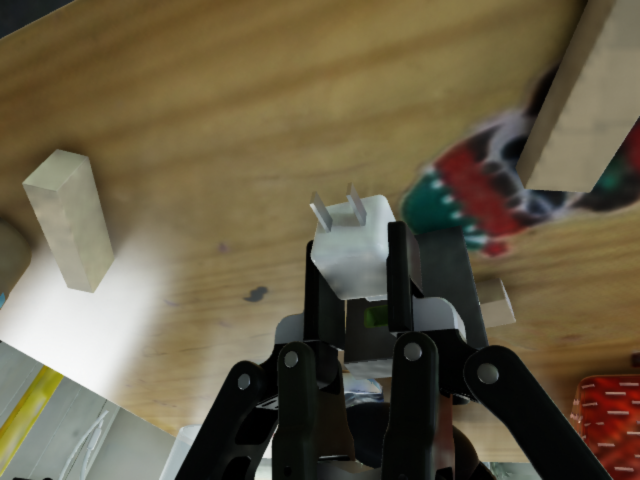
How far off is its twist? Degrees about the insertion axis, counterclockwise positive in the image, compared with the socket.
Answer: -4
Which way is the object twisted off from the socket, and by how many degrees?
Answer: Clockwise, 4°
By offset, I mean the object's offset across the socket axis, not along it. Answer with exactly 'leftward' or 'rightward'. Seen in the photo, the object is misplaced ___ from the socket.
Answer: rightward
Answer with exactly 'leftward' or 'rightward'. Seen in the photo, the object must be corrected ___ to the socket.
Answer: leftward
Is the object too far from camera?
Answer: Yes
